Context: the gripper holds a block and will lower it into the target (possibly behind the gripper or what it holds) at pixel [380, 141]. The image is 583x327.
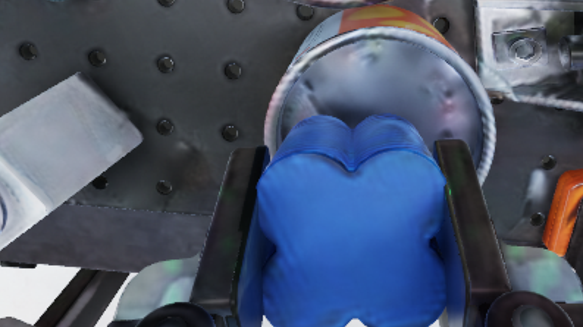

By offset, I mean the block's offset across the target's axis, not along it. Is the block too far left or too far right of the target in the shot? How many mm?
Left, 8 mm
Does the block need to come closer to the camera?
Yes.
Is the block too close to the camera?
No.
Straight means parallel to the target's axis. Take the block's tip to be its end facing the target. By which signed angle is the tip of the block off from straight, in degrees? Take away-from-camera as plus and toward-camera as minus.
+10°
